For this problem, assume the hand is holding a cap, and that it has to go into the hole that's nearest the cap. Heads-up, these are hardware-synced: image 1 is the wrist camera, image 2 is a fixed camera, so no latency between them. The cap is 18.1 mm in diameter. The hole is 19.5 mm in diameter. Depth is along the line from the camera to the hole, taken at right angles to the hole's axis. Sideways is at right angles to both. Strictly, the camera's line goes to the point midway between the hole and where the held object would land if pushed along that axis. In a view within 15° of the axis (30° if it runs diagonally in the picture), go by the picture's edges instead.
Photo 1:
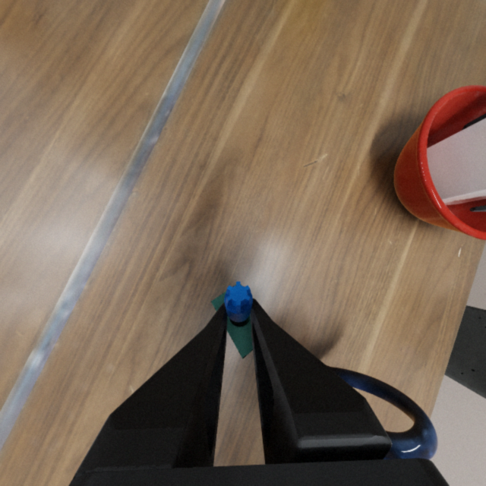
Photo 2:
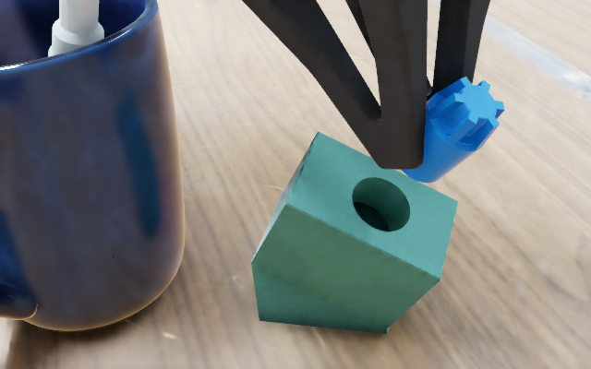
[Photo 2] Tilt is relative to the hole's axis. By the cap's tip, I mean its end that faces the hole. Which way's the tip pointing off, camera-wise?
Away from the camera.

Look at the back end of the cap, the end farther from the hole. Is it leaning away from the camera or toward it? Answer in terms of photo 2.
Toward it

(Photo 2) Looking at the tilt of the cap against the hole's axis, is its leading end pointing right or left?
left

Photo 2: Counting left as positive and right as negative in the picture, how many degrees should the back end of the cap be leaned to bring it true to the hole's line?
7°
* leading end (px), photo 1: (238, 309)
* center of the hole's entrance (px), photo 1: (239, 314)
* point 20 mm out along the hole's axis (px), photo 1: (239, 309)
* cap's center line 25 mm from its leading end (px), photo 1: (238, 295)
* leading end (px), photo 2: (418, 154)
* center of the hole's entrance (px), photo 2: (381, 203)
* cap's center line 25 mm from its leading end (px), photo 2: (471, 109)
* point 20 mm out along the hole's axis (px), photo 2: (410, 167)
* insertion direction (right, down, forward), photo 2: [-0.32, 0.54, 0.78]
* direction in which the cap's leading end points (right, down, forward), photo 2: [-0.38, 0.43, 0.82]
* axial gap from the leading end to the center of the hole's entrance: 25 mm
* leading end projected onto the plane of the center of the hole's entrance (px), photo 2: (381, 201)
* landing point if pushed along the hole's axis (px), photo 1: (239, 314)

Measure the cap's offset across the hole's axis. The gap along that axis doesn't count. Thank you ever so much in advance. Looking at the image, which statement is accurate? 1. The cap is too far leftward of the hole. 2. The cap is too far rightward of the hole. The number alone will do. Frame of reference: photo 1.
1

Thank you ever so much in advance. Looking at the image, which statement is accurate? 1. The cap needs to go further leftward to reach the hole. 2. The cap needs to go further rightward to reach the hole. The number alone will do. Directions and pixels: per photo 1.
2

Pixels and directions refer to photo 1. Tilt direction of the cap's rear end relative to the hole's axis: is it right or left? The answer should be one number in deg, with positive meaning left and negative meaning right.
0
